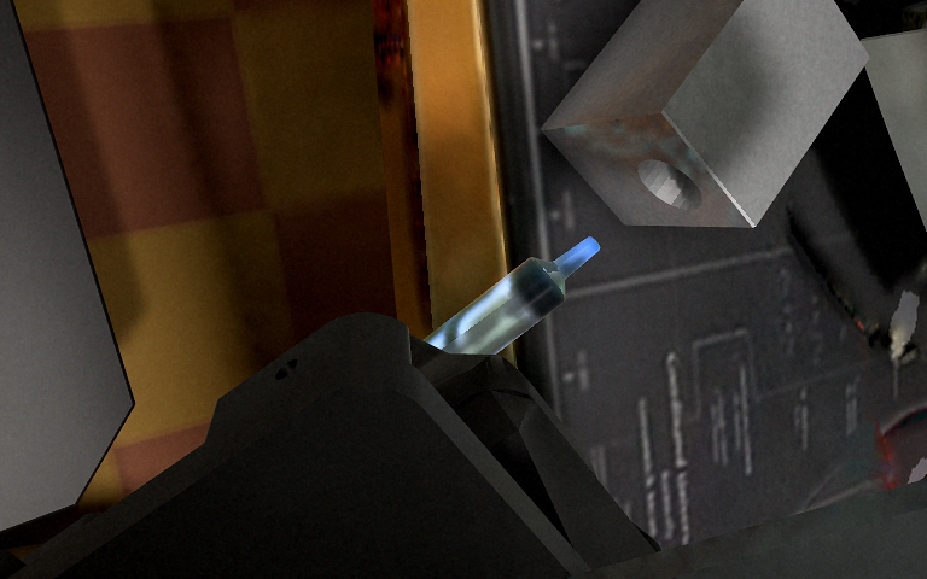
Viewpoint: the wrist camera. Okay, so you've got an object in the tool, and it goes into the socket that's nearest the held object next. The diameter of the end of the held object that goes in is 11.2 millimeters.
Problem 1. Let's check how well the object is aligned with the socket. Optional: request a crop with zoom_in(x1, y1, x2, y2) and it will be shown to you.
zoom_in(390, 0, 860, 470)
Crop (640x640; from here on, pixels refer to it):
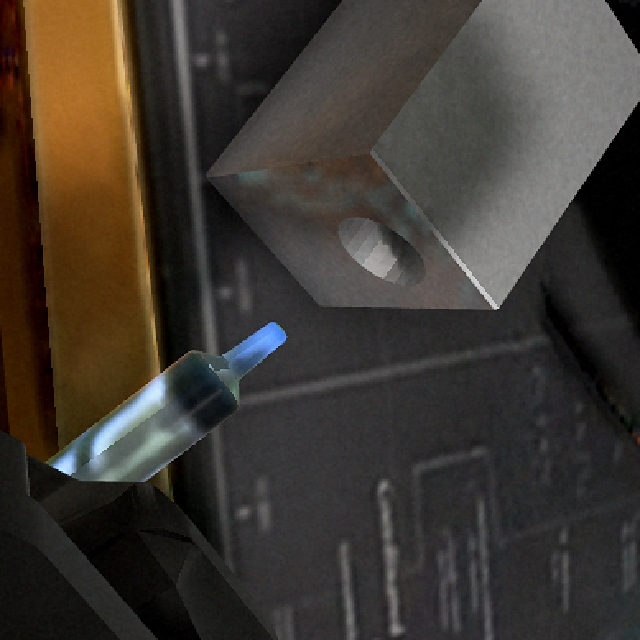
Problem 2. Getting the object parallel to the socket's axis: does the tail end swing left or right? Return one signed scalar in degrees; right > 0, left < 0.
+16
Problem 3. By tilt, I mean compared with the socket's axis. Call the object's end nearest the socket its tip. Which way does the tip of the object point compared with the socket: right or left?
Right
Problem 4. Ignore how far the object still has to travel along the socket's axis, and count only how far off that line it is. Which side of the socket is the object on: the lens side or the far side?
the lens side
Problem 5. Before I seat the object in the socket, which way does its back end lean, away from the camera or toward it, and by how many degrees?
Away from the camera, by 13 degrees.
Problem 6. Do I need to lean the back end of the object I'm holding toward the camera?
Yes.
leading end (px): [281, 329]
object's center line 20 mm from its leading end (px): [173, 411]
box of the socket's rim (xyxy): [337, 217, 426, 285]
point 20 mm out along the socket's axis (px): [309, 351]
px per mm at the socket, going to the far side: 3.1
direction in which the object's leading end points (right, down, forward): [0.79, -0.61, -0.01]
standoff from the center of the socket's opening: 20.1 mm
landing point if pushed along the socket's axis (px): [354, 229]
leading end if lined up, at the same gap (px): [309, 352]
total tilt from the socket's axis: 21 degrees
